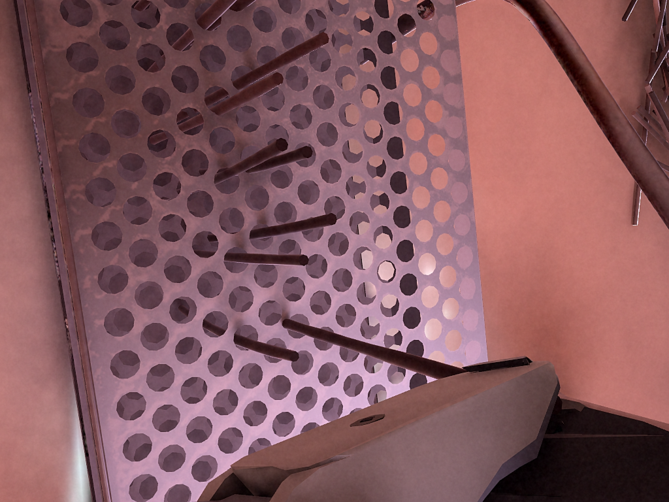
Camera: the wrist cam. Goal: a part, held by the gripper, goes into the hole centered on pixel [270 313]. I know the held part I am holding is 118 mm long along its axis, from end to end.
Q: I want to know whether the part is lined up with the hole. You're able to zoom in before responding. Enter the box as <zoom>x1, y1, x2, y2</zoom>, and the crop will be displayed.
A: <zoom>240, 270, 350, 380</zoom>
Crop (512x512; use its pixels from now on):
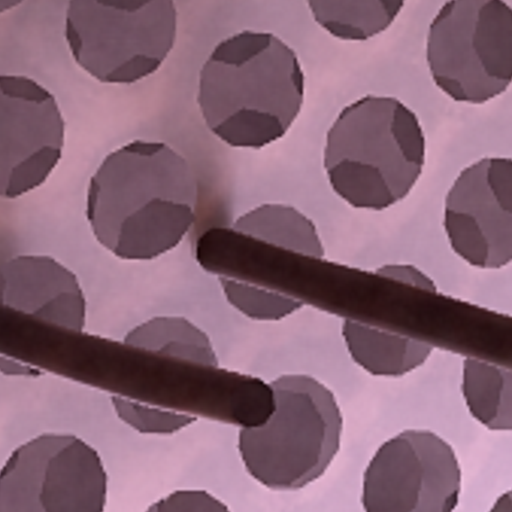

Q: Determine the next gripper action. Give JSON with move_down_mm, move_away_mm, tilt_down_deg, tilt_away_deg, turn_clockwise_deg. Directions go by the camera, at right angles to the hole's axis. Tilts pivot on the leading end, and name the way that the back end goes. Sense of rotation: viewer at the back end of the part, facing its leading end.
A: {"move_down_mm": -1.8, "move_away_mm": -6.4, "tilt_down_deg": 0, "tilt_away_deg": 7, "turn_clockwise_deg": 0}

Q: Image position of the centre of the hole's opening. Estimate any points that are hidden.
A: [142, 201]

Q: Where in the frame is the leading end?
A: [218, 250]

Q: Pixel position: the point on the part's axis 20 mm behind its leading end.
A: [321, 282]

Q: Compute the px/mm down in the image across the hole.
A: 15.1

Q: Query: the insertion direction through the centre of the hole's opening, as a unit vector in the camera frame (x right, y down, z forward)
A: [-0.50, -0.02, 0.87]

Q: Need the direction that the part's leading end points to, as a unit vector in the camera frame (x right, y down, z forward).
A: [-0.39, 0.01, 0.92]

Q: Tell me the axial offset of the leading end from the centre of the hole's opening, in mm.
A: 0.3

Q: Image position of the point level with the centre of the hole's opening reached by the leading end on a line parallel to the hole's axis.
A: [216, 250]
